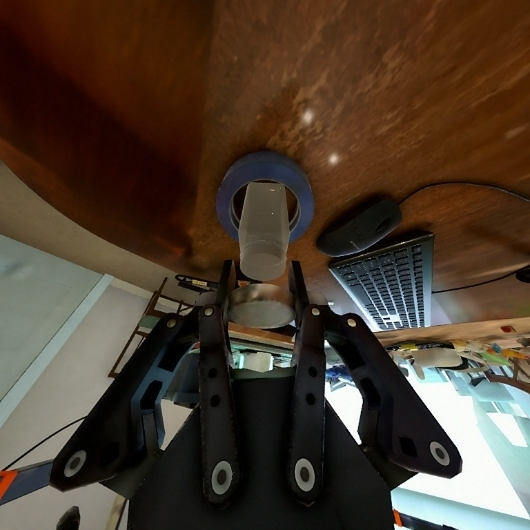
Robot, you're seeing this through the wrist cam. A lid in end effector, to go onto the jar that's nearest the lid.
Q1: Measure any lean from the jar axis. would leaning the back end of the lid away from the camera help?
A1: yes
